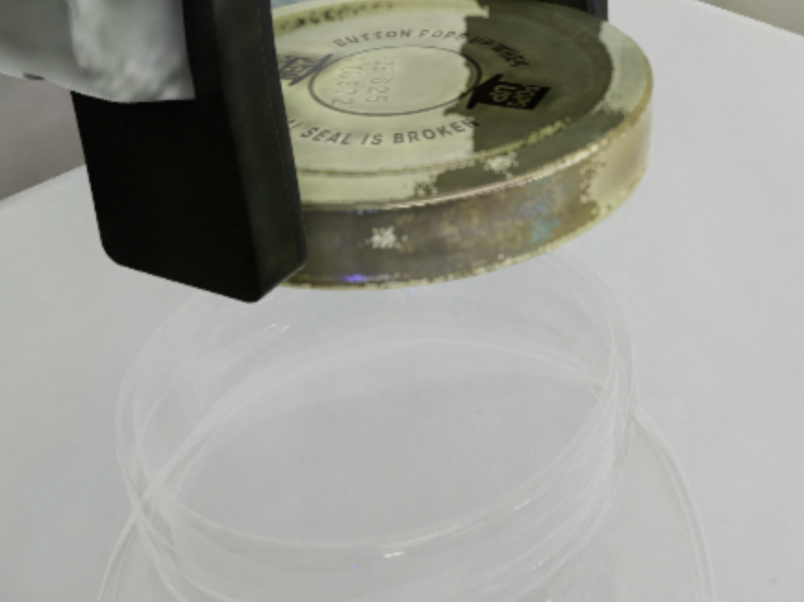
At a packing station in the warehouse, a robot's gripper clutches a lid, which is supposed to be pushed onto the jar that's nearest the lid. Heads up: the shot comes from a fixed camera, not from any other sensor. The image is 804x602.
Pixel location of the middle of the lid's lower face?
(405, 147)
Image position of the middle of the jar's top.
(382, 349)
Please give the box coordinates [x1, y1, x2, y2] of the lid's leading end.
[133, 50, 652, 293]
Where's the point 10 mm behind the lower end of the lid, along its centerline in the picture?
(398, 78)
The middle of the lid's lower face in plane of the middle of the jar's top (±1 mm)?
no
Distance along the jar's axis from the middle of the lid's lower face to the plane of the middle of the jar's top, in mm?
15.7 mm
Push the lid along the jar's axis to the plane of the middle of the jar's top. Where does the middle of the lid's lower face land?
(415, 243)
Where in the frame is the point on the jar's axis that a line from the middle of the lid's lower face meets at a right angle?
(368, 245)
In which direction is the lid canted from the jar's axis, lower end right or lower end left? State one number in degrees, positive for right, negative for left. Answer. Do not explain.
-1
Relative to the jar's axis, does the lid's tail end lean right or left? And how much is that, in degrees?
right, 1°
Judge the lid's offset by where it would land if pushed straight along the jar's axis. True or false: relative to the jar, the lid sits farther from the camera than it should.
True
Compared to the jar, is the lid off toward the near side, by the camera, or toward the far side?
Toward the far side, 20.4 mm.
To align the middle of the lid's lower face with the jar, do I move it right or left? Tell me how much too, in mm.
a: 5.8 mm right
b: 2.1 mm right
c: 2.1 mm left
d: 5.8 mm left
d
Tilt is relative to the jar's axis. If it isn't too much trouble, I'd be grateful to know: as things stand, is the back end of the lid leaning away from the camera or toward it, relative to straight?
Away
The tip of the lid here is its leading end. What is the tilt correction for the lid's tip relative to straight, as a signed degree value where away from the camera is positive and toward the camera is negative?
+4°
